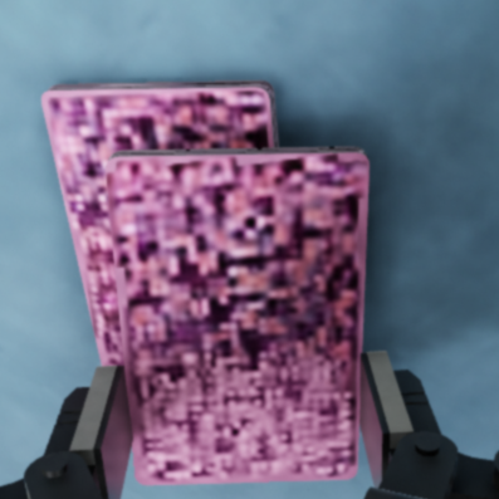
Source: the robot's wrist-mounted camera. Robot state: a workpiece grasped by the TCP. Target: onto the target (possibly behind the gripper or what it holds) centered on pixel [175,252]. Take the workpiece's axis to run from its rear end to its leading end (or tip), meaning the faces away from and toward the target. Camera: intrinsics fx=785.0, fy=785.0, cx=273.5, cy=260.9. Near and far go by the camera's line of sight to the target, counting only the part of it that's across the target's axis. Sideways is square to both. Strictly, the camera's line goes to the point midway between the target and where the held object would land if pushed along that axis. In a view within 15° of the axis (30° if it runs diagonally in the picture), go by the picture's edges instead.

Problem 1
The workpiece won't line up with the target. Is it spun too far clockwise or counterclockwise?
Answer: It's spun 3° too far clockwise.
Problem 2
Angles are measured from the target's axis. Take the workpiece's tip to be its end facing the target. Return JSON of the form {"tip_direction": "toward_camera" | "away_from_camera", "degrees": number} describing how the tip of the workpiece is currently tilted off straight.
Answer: {"tip_direction": "away_from_camera", "degrees": 13}
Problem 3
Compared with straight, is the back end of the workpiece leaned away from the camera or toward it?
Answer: Toward the camera
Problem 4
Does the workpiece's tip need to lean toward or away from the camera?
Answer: It needs to lean toward the camera.
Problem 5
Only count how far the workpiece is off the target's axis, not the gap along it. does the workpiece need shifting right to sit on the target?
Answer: no
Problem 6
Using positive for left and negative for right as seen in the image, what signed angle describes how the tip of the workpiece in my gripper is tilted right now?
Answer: 9°
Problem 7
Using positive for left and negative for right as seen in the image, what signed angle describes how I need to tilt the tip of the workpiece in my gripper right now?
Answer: -9°
